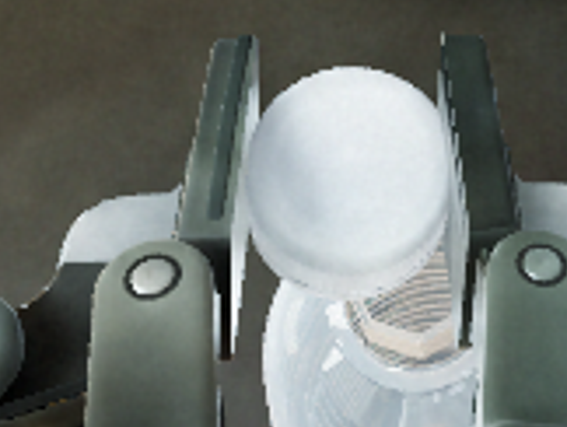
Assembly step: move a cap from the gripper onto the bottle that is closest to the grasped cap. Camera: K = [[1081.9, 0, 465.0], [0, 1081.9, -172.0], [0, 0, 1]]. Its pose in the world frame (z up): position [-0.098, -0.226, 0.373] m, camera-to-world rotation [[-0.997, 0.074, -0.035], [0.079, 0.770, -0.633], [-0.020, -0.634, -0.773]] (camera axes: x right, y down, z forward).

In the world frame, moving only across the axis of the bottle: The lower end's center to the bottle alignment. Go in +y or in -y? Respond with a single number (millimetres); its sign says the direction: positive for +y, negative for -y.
1.4

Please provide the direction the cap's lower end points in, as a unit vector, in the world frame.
[0.13, -0.02, -0.99]

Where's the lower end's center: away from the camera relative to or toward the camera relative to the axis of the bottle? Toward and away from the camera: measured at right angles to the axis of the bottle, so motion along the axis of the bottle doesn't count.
away

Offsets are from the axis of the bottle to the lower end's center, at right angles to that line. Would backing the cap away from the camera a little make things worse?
Yes

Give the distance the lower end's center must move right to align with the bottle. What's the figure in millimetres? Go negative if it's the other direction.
7.0

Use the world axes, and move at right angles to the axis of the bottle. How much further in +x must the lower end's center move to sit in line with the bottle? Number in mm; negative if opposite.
-7.4

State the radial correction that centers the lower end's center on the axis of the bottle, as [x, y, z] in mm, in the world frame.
[-7.4, 1.4, 0.0]

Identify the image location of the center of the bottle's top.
[413, 266]

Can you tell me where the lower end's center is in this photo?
[349, 194]

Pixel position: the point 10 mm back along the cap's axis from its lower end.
[351, 167]

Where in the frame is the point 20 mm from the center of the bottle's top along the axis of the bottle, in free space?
[405, 223]

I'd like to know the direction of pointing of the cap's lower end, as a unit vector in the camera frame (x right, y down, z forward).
[-0.11, 0.63, 0.77]

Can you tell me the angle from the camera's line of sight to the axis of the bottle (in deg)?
18

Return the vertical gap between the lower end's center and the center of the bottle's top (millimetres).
29.3

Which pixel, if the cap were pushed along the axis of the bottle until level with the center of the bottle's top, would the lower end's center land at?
[367, 261]

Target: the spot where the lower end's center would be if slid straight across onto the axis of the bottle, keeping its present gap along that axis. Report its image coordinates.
[401, 200]
